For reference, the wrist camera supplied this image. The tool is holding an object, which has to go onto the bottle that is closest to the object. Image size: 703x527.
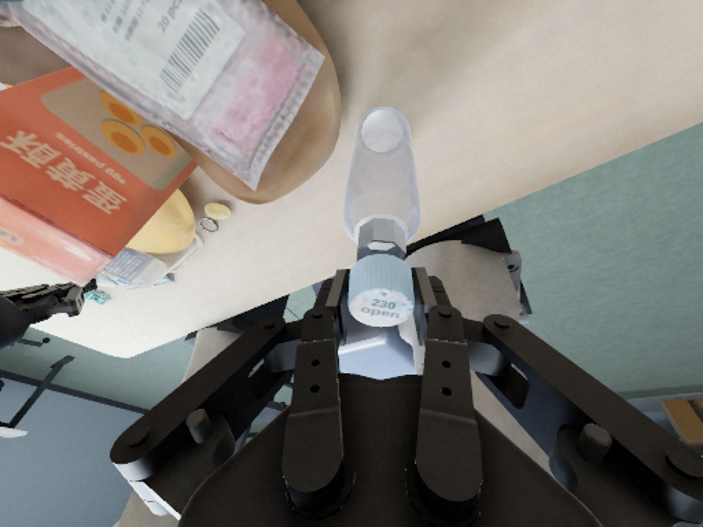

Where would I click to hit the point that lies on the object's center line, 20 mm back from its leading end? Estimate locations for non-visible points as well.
(380, 305)
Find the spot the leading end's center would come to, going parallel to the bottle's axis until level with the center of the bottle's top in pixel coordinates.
(380, 264)
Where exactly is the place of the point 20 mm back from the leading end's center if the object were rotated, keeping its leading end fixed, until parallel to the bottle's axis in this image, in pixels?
(380, 306)
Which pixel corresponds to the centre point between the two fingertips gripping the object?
(380, 289)
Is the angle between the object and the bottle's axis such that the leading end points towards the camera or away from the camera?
away
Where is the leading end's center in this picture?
(380, 276)
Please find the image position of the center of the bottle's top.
(380, 258)
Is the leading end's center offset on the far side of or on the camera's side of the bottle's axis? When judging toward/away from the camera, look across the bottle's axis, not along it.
far side
